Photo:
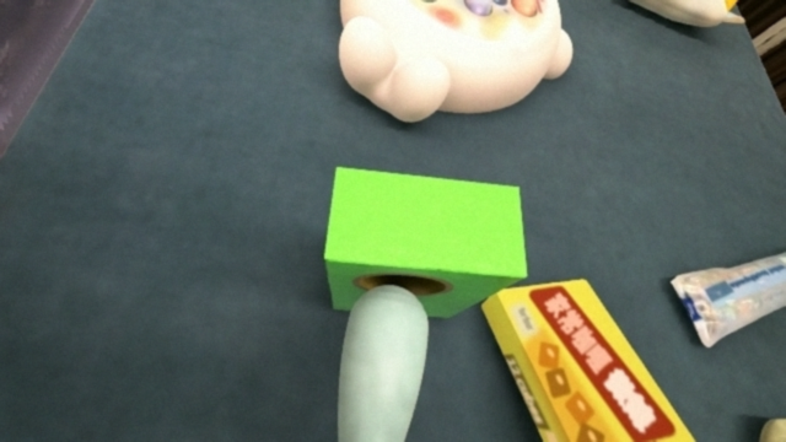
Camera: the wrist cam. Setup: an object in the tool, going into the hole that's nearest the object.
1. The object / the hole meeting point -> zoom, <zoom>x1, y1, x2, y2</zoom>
<zoom>280, 220, 500, 440</zoom>
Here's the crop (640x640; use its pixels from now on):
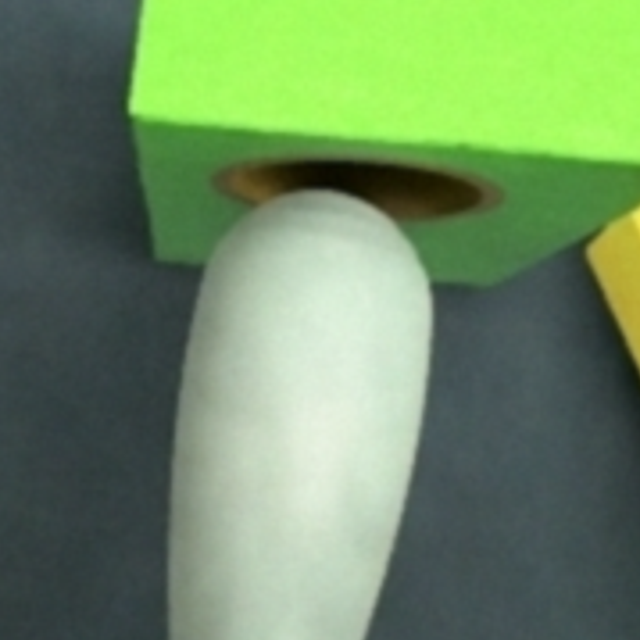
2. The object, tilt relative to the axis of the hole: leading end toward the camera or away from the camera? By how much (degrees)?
Away, 8.0 degrees
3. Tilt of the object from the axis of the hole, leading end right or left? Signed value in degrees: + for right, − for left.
5.5
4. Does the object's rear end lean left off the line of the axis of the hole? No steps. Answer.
Yes
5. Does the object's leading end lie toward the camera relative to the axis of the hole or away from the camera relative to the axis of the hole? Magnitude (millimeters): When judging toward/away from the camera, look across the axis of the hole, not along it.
Hard to tell from this view: probably between 5.0 mm toward and 5.0 mm away. A closer look or another angle would help.
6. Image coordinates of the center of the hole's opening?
(357, 192)
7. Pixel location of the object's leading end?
(332, 196)
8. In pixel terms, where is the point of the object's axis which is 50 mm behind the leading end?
(271, 587)
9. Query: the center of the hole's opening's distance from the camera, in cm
15.4 cm
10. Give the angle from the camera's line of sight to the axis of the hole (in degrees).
76.9 degrees
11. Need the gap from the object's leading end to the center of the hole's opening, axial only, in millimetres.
0.7 mm
